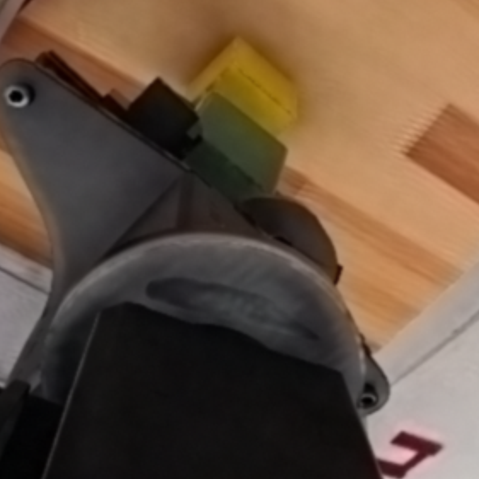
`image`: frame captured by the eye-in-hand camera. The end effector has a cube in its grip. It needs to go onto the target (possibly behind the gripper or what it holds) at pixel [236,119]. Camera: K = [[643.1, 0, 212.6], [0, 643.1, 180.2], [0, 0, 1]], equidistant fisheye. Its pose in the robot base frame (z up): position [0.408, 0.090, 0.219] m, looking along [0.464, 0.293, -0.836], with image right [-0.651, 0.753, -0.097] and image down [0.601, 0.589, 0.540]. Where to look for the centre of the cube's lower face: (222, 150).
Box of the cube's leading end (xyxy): [157, 85, 291, 210]
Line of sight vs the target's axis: 28°
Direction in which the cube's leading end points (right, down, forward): [0.24, -0.49, 0.84]
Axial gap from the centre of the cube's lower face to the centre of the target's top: 29 mm
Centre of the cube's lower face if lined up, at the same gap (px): (229, 164)
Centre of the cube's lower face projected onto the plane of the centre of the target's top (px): (229, 106)
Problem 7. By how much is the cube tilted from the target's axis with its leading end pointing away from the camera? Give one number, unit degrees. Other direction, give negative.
2
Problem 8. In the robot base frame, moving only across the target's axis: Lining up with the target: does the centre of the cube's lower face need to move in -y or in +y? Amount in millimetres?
+y, 5 mm
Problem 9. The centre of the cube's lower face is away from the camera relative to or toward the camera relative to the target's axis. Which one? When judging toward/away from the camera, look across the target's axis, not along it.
Toward
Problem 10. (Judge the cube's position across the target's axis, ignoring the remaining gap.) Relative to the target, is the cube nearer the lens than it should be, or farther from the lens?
Nearer
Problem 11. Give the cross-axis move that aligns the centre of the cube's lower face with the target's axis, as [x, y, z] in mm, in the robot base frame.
[1.9, 4.7, 0.0]
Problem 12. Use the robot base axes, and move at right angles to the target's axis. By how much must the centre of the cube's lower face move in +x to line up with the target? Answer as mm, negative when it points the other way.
2
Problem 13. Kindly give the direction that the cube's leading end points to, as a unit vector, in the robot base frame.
[-0.06, 0.14, -0.99]
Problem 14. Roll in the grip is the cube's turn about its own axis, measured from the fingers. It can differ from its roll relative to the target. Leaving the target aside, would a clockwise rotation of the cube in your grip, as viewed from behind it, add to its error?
No
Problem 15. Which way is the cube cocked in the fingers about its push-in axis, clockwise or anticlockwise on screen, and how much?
anticlockwise, 5°
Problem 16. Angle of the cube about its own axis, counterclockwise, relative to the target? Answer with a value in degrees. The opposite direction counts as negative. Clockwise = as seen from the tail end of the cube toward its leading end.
6
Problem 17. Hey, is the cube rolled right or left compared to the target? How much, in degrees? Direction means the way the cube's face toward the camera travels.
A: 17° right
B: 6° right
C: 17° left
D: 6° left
D
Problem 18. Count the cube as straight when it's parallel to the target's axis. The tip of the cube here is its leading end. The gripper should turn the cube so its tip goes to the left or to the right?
So the tip goes to the left.
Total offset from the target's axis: 5 mm
